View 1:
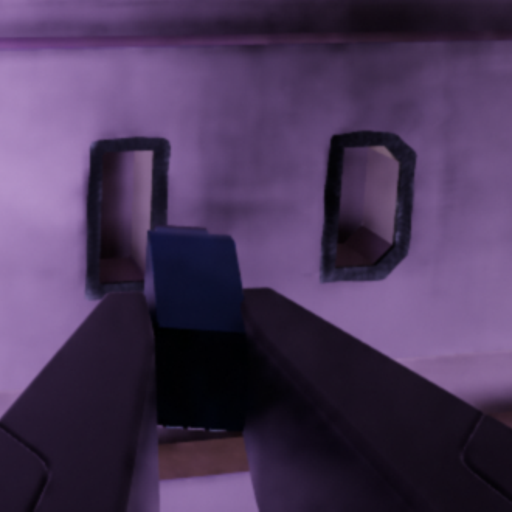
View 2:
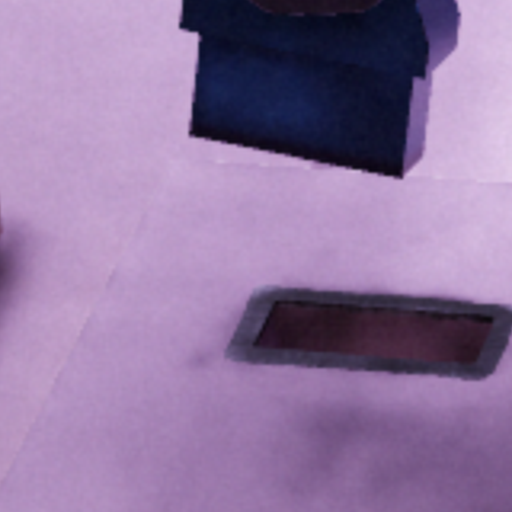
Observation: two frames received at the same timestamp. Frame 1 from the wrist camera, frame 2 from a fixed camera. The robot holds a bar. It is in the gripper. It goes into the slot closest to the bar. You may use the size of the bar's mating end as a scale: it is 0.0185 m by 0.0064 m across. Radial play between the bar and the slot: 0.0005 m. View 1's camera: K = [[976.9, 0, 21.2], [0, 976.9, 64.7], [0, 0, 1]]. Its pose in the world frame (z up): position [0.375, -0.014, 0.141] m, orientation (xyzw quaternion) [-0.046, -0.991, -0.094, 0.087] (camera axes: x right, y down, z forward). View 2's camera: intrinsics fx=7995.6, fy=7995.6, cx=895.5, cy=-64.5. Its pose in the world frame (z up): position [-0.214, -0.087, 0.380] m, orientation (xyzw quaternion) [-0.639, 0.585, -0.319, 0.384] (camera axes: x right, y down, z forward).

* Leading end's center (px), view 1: [175, 300]
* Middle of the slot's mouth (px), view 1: [126, 217]
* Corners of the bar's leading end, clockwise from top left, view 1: [153, 224], [206, 227], [197, 376], [145, 372]
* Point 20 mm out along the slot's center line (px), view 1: [174, 272]
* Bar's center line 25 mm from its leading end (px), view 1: [200, 377]
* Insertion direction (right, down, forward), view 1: [-0.18, -0.18, 0.97]
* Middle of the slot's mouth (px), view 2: [374, 331]
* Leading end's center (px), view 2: [306, 146]
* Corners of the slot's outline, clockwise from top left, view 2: [274, 298], [497, 315], [475, 364], [250, 347]
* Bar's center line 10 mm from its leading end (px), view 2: [319, 32]
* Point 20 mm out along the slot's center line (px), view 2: [357, 128]
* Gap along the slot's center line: 18.5 mm
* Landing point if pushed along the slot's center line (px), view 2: [323, 333]
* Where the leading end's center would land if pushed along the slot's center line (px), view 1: [131, 246]
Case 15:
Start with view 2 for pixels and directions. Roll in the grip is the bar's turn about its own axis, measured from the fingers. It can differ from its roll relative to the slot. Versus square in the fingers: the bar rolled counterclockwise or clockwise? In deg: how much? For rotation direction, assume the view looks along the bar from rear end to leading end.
Clockwise, 5.8°
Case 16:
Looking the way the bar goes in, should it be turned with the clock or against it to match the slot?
Against it
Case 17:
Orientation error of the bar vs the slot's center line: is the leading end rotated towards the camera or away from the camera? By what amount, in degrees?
Towards, 11.3°
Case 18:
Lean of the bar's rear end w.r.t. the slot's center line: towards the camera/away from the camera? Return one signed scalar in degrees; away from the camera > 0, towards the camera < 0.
11.3
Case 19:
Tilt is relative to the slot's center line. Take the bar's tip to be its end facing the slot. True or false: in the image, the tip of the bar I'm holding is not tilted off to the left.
False
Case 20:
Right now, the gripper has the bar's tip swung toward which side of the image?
Left
